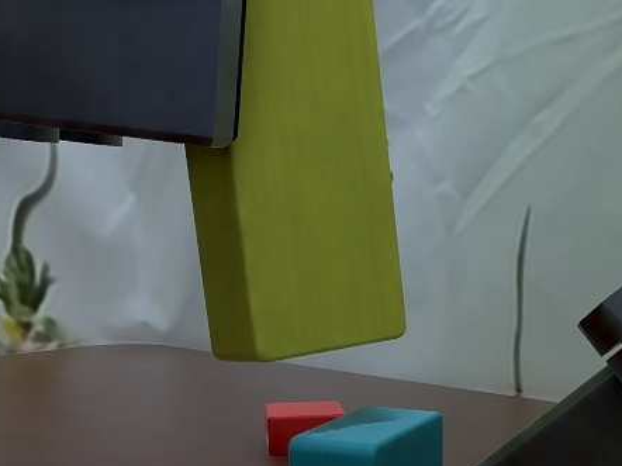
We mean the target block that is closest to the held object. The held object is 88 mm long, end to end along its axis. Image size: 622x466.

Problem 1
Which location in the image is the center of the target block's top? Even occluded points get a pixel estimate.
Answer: (370, 422)
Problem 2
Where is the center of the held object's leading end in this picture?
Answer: (313, 349)
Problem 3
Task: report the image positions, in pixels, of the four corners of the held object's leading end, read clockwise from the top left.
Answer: (211, 362), (358, 336), (409, 337), (259, 364)
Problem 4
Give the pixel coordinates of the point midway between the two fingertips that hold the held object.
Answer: (288, 75)
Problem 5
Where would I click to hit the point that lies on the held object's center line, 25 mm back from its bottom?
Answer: (293, 186)
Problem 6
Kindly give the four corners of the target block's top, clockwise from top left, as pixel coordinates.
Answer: (286, 437), (365, 404), (444, 409), (375, 445)
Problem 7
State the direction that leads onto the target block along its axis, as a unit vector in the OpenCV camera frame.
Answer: [0.01, 0.98, 0.19]
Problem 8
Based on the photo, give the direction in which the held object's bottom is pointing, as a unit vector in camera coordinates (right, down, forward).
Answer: [0.10, 0.98, 0.16]
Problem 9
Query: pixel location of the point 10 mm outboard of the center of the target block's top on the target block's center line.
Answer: (369, 359)
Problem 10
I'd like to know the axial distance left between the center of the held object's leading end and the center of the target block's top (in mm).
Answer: 11.7 mm
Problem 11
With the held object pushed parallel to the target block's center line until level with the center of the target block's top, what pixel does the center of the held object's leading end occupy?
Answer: (314, 423)
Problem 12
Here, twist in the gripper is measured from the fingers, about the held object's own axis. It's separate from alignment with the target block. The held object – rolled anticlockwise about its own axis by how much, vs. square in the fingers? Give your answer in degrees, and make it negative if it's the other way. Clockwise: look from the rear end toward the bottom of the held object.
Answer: -25
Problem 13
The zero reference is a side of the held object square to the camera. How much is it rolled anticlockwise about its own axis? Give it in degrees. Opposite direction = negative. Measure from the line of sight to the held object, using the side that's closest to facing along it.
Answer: 35
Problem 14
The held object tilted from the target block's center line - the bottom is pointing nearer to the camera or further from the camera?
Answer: Nearer
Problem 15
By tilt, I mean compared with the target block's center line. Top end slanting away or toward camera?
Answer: away
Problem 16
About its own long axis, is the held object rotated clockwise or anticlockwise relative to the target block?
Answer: Clockwise
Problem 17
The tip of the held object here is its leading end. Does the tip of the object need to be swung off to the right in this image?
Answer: No.
